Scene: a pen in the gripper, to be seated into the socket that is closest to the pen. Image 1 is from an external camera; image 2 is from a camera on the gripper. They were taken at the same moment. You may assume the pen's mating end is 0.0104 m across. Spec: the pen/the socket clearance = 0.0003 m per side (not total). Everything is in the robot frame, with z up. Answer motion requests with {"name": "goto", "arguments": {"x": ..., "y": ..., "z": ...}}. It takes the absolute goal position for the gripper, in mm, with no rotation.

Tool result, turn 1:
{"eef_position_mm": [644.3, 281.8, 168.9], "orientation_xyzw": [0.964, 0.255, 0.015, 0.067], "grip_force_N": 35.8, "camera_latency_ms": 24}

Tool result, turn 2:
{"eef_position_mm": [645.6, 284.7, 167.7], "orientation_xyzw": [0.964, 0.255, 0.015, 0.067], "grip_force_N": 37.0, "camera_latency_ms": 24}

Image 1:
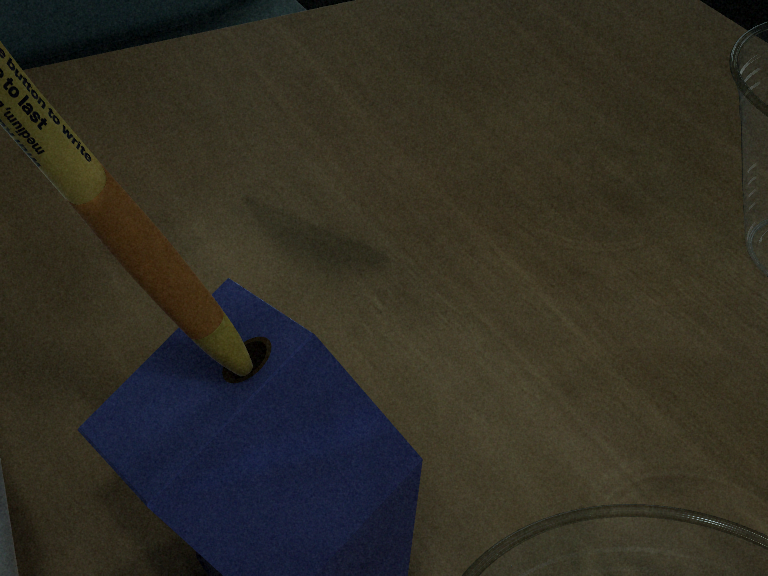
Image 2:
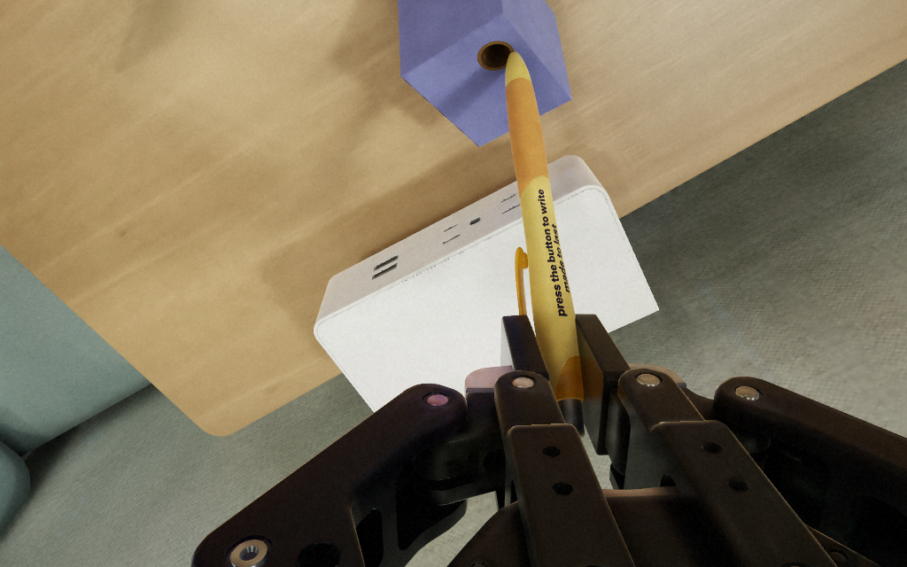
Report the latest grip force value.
37.0 N
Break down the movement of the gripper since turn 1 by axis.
[1.3, 2.9, -1.2]
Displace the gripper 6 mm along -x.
{"name": "goto", "arguments": {"x": 639.6, "y": 284.7, "z": 167.7}}
